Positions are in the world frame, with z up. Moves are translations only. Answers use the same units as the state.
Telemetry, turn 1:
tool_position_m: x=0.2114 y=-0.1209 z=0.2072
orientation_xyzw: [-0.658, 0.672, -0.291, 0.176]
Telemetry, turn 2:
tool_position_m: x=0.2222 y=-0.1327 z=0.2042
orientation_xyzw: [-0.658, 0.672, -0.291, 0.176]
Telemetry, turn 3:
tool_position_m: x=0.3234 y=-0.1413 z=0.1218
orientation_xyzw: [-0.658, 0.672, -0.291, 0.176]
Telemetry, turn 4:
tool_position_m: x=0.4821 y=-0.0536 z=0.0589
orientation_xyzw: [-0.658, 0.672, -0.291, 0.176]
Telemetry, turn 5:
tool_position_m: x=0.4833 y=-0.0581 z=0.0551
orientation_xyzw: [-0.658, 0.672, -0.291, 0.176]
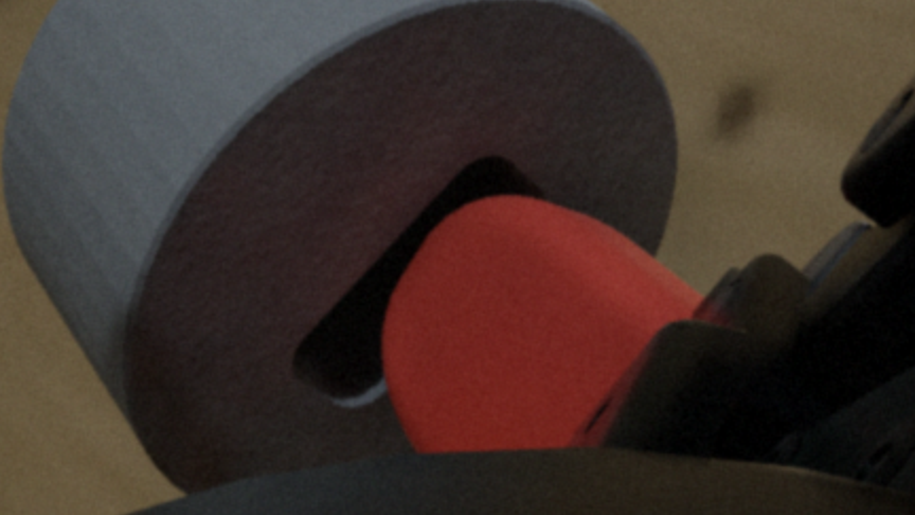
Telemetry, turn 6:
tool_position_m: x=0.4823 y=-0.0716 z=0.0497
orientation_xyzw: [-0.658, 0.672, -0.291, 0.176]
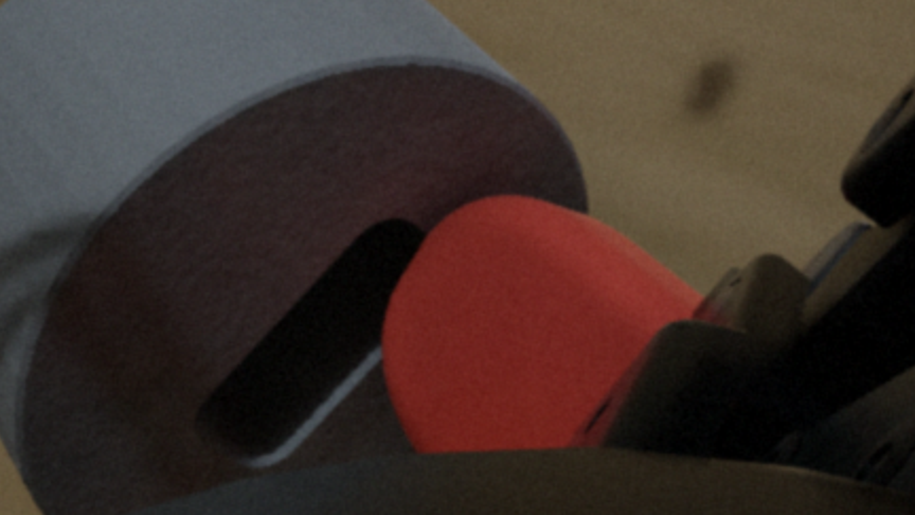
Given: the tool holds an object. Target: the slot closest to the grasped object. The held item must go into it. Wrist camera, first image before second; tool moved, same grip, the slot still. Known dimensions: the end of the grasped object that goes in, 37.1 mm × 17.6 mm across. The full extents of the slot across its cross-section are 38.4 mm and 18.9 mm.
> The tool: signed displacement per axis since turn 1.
x=0.2709 y=0.0493 z=-0.1575

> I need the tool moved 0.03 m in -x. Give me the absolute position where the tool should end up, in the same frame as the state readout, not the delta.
x=0.4523 y=-0.0716 z=0.0497

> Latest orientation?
[-0.658, 0.672, -0.291, 0.176]
